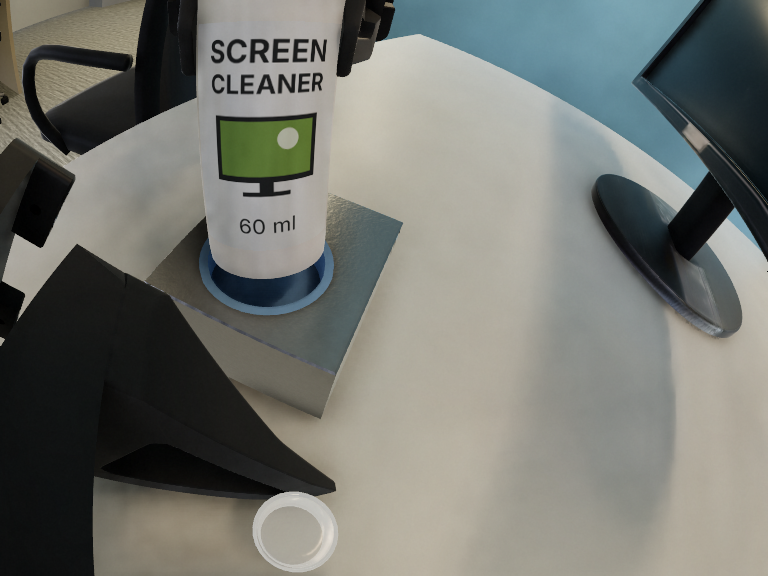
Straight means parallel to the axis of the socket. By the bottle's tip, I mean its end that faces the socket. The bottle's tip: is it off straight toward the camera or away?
Toward, by 12.8°.
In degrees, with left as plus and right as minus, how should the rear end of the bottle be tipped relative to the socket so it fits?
-5.2°
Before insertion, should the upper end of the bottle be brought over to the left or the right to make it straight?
right
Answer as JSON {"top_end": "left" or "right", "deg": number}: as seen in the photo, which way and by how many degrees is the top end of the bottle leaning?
{"top_end": "left", "deg": 5.2}
